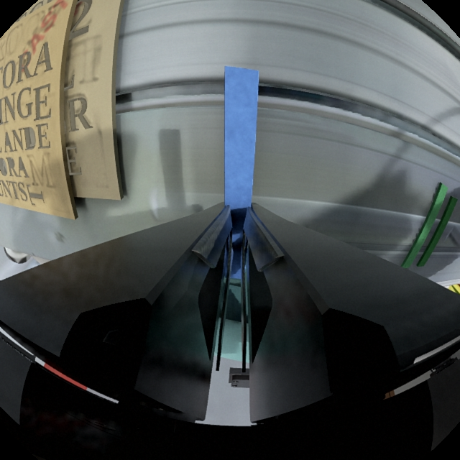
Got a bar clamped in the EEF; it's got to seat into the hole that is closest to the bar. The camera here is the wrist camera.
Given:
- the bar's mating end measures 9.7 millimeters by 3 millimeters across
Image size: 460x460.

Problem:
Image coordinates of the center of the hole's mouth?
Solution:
(233, 282)

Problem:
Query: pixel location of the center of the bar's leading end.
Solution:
(234, 276)

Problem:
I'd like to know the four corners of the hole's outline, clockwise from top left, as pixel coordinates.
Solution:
(223, 277), (244, 281), (243, 287), (221, 283)

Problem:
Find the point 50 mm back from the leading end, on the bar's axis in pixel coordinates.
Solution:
(239, 176)

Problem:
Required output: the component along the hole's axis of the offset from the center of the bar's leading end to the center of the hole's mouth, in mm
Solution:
2 mm

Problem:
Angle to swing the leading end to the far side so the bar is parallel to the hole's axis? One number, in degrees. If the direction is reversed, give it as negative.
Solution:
-0.9

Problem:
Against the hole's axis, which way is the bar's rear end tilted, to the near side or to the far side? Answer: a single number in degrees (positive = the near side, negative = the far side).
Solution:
0.9

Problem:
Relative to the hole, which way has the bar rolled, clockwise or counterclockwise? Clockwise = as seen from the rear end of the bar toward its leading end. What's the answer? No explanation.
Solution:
counterclockwise

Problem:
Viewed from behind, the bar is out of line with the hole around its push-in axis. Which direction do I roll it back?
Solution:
Clockwise

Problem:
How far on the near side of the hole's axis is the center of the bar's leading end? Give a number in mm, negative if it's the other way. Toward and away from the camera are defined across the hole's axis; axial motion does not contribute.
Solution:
-2

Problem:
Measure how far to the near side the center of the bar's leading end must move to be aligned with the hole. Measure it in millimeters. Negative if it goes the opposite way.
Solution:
2

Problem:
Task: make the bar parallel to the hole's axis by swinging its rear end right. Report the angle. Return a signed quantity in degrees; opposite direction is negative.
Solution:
0.6
